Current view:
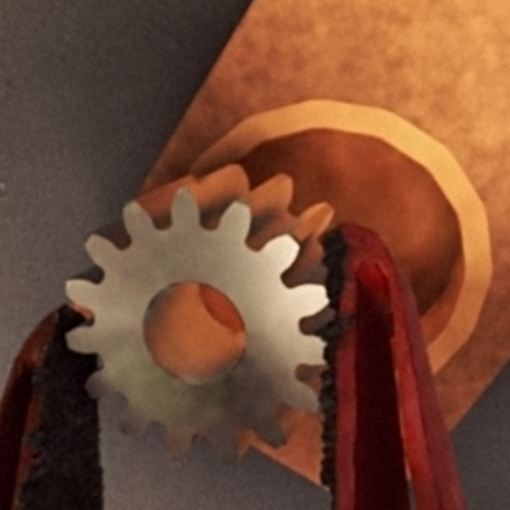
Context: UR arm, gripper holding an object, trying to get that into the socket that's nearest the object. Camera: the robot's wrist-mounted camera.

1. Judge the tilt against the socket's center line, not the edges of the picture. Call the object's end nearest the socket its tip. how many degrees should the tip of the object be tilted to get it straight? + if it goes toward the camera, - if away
+4°
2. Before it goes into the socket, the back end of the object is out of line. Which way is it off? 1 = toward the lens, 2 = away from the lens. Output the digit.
1
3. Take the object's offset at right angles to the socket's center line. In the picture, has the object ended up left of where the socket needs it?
Yes
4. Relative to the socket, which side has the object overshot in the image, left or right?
Left
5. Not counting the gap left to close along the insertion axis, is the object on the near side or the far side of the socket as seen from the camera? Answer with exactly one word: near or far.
far
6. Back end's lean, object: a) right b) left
b
